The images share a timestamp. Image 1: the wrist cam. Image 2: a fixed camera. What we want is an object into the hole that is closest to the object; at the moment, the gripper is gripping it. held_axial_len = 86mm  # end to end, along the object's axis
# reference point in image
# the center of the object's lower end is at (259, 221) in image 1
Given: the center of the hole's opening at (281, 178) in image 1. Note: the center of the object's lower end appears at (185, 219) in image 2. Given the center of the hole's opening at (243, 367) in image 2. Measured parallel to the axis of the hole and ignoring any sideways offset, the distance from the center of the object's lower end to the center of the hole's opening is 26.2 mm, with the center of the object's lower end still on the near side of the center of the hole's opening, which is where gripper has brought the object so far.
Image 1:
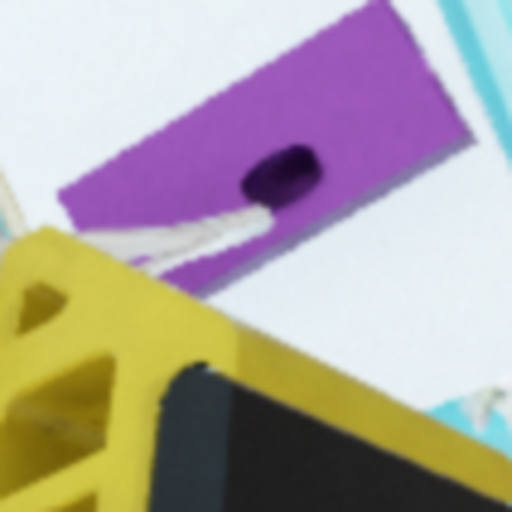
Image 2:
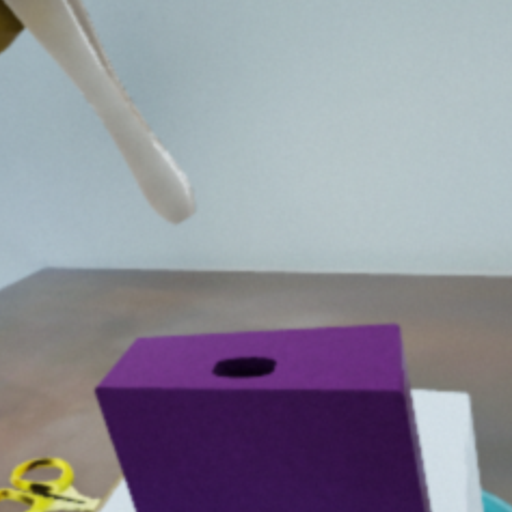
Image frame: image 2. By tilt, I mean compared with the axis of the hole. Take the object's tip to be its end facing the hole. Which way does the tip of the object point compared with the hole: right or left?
Right
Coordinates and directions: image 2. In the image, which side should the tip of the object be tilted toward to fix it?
Left
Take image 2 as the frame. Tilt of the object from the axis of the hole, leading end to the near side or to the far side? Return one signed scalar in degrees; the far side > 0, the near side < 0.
-10
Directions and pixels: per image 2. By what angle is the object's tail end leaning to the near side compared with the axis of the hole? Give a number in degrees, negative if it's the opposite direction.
-10
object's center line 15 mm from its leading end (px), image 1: (186, 243)
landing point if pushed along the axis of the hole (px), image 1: (294, 218)
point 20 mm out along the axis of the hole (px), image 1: (254, 177)
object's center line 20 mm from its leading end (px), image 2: (108, 98)
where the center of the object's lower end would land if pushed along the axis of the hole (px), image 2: (229, 383)
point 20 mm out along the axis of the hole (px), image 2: (212, 248)
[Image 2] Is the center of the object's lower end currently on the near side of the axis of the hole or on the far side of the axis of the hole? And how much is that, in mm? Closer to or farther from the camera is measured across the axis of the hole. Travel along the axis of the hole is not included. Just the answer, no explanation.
4 mm to the near side
